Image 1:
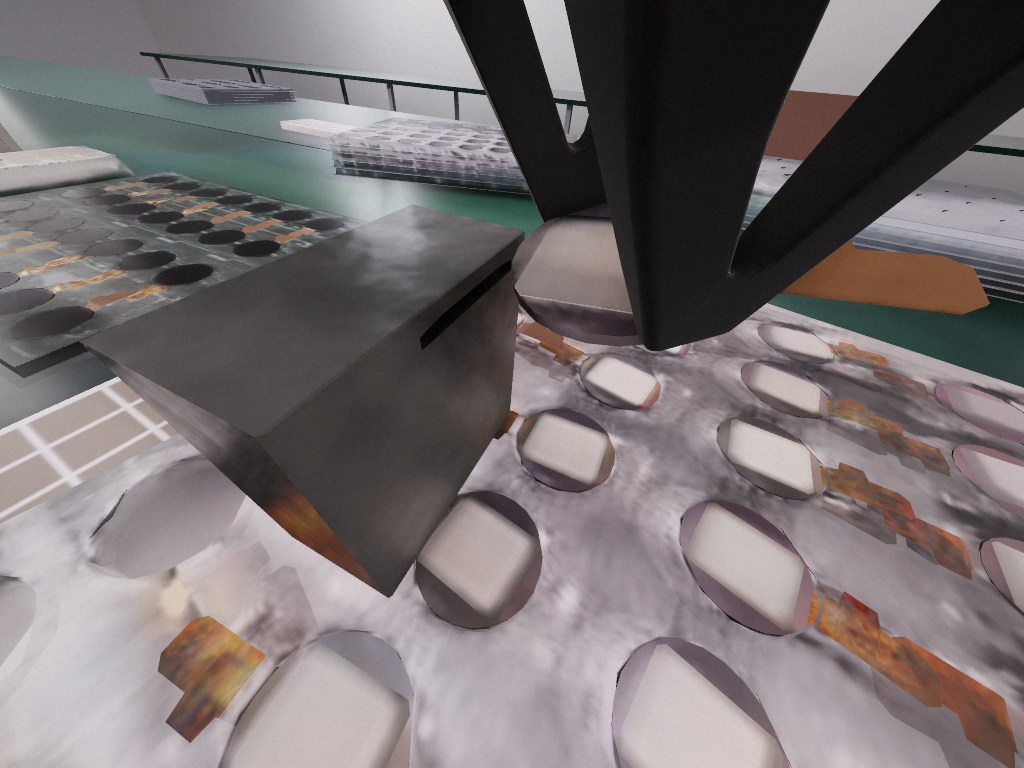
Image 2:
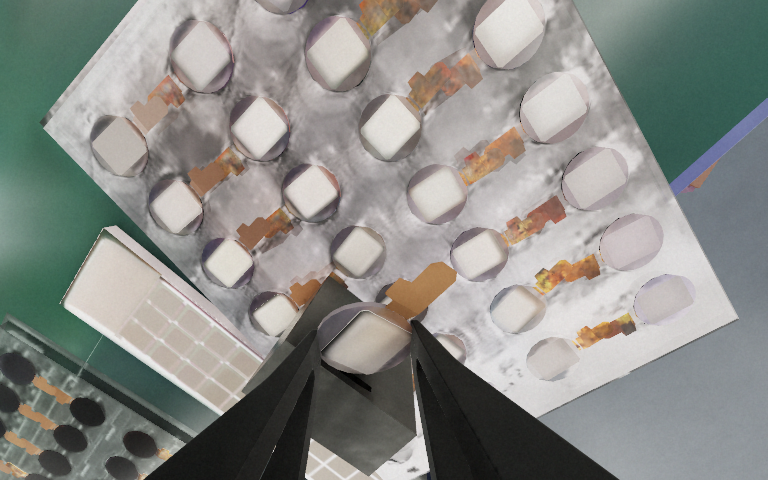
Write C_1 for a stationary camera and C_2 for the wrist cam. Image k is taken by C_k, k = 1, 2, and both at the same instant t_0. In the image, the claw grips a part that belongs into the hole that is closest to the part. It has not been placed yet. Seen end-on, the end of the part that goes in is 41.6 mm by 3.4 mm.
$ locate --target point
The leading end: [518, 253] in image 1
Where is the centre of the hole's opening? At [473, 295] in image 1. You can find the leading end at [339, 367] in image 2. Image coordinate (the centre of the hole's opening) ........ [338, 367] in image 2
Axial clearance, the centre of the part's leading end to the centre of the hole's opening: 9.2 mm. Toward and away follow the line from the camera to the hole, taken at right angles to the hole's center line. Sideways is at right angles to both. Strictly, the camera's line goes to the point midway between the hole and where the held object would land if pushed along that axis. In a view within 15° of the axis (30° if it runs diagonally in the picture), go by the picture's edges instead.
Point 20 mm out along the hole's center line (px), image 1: [551, 319]
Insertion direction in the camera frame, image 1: [-0.90, -0.34, 0.27]
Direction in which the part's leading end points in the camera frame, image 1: [-0.91, -0.20, 0.36]
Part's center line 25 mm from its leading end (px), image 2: [371, 336]
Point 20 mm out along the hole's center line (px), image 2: [363, 341]
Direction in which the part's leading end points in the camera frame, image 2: [-0.60, 0.71, 0.38]
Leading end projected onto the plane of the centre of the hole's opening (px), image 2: [327, 380]
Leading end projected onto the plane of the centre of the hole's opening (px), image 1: [481, 243]
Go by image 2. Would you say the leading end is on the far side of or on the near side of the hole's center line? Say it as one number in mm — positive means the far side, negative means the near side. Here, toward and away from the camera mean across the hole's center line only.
-12
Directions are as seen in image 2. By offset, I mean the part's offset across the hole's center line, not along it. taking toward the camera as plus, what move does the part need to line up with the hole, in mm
-12 mm
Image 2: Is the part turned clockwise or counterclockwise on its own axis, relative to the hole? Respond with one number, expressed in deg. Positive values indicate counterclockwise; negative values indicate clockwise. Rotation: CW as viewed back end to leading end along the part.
14
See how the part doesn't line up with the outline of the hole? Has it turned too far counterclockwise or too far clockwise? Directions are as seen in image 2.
counterclockwise
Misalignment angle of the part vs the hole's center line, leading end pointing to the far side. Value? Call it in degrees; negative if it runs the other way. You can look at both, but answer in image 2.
10
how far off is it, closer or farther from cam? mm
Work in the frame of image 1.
closer, 2 mm
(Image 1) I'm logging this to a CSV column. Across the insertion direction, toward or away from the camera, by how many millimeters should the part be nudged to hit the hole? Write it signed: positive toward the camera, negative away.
-2
